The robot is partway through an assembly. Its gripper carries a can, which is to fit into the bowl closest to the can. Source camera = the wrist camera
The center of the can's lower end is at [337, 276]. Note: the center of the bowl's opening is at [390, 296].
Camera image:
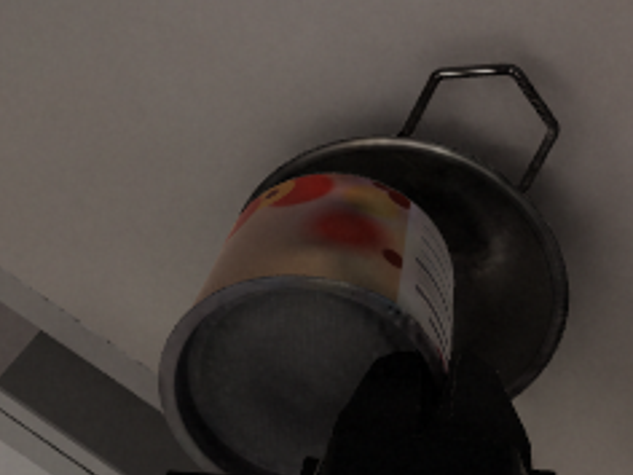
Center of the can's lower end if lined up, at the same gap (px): [385, 315]
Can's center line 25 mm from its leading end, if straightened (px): [318, 328]
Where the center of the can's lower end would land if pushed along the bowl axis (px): [344, 258]
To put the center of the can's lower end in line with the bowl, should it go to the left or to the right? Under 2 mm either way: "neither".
Right
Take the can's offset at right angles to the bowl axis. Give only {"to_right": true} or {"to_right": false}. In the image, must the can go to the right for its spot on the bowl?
{"to_right": true}
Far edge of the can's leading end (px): [311, 365]
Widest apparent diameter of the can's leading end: 231 px
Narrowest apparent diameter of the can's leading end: 196 px
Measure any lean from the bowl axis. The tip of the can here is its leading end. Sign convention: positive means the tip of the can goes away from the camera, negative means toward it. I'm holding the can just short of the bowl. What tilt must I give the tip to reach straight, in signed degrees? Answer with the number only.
-1.6
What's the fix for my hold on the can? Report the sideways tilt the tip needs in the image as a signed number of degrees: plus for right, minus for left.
3.0°
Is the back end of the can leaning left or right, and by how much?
Right, 3.0°
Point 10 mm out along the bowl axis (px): [385, 315]
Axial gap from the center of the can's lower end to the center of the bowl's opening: 10.0 mm
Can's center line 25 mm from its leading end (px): [324, 327]
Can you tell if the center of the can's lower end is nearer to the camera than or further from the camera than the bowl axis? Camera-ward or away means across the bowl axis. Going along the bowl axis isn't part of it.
Nearer
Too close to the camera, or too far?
Too close.
